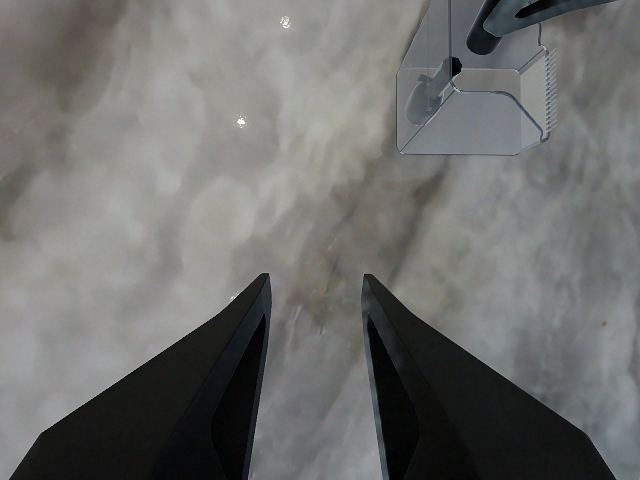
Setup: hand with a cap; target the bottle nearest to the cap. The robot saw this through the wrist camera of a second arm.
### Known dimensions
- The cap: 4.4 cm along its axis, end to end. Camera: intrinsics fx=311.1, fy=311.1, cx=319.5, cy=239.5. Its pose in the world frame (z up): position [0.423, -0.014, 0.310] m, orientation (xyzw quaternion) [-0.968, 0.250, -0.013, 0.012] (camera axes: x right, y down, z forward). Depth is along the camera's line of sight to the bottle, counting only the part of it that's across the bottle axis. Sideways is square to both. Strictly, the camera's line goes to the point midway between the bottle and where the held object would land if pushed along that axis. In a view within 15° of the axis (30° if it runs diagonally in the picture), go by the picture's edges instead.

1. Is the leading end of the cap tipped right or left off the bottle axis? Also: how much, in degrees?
10° right

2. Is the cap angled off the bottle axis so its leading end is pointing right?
Yes

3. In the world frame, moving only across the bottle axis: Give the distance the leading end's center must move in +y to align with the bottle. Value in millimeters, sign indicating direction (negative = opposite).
5

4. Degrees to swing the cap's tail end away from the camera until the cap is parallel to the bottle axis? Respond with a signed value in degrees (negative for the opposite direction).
-4

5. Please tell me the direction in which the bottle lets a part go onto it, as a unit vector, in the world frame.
[0.00, 0.00, -1.00]

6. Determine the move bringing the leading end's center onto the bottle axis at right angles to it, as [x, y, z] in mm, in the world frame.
[-3.5, 5.0, 0.0]

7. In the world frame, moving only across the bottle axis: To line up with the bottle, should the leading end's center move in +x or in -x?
-x
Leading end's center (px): (482, 41)
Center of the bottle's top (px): (451, 66)
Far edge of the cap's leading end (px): (491, 30)
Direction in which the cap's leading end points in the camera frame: [0.08, 0.18, 0.98]
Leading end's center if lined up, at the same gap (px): (473, 37)
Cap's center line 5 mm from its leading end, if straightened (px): (486, 36)
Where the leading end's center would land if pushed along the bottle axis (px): (459, 69)
